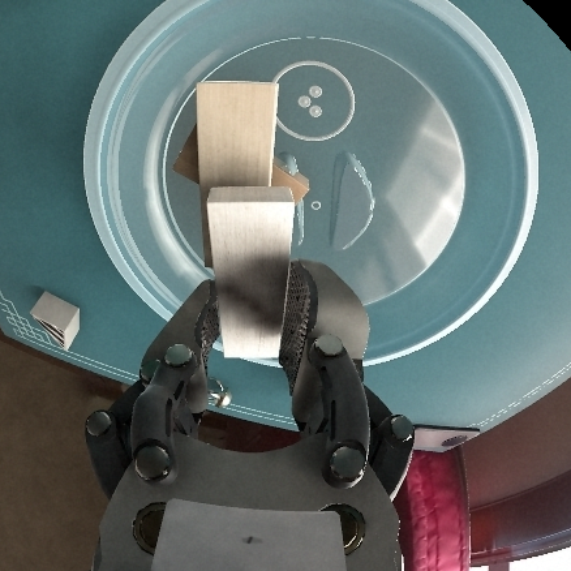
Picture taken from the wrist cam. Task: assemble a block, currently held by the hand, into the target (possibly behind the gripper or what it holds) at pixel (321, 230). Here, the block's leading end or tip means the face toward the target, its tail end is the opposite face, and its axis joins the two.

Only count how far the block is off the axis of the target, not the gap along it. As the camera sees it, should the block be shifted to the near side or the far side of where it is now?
the near side

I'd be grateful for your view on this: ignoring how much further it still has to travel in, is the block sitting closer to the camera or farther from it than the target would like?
farther

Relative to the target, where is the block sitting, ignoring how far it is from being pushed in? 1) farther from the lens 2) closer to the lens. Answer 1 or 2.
1

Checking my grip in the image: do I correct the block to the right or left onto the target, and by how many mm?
Right, 30.5 mm

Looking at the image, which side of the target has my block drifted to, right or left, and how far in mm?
Left, 30.5 mm

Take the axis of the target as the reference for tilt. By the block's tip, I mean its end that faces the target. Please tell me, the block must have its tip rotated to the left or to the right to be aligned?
To the right.

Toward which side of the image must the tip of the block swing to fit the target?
Right

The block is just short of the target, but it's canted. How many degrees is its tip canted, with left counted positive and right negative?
+7°
